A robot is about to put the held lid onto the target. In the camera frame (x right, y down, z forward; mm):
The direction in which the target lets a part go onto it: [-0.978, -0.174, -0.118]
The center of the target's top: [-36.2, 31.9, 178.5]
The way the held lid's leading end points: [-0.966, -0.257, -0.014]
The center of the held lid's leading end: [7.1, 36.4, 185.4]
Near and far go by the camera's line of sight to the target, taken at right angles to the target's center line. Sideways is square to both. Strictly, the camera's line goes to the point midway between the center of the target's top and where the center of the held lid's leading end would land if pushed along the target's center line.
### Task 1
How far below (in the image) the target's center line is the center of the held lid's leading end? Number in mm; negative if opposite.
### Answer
-3
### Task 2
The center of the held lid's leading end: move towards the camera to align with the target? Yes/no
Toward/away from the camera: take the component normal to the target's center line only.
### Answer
Yes
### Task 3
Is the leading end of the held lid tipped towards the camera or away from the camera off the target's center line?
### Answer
Away
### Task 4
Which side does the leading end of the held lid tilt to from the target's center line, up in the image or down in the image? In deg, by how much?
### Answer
6° up
